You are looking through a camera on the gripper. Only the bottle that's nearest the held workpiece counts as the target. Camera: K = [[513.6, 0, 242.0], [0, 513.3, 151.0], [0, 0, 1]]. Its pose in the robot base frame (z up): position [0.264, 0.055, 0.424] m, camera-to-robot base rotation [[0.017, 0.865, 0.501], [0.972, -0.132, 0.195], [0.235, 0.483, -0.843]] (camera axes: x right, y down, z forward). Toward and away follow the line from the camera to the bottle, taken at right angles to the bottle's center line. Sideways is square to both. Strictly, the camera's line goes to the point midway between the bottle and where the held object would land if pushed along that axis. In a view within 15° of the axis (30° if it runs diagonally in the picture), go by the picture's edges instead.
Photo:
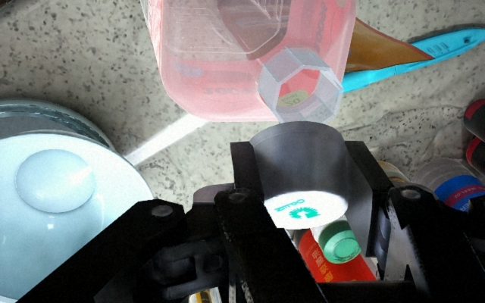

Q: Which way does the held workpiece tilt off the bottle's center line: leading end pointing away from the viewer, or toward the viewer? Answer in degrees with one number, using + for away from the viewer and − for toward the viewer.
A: -19
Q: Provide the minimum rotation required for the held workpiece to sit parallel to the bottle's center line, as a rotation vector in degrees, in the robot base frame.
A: [-11, -29, 0]
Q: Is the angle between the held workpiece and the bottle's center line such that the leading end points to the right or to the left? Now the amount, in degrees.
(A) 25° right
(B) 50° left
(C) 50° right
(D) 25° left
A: A
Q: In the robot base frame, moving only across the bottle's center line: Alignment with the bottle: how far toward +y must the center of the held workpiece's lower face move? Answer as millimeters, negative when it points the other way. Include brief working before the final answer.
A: Move to the right ≈ 13.5 mm, along [-0.57, 0.82, 0.00]
Move away from the viewer ≈ -1.6 mm, along [0.82, 0.57, 0.00]
y: 13.5 × 0.82 + -1.6 × 0.57 = 10.2 mm
Answer: 10.2
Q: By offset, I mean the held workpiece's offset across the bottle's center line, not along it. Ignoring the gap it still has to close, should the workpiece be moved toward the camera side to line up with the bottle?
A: Yes
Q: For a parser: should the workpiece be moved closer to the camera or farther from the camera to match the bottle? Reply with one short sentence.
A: It should be moved closer to the camera.
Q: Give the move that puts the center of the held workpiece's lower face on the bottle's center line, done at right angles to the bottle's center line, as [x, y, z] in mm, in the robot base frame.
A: [-9.0, 10.2, 0.0]
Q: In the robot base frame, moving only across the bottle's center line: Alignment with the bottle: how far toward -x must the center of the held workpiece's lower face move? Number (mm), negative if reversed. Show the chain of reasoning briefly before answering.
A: Move to the right ≈ 13.5 mm, along [-0.57, 0.82, 0.00]
Move away from the viewer ≈ -1.6 mm, along [0.82, 0.57, 0.00]
x: 13.5 × -0.57 + -1.6 × 0.82 = -9.0 mm
Answer: 9.0
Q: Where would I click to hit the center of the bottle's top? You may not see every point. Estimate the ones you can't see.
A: (307, 100)
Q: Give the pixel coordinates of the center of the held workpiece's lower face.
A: (294, 147)
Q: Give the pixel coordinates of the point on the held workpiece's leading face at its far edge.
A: (318, 166)
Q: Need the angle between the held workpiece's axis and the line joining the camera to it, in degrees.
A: 59
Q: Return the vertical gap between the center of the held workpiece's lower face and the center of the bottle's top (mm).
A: 16.4
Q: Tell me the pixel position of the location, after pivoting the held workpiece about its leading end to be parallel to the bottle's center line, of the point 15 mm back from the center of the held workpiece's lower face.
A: (310, 171)
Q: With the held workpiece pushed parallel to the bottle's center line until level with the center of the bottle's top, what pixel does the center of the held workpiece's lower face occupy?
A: (280, 126)
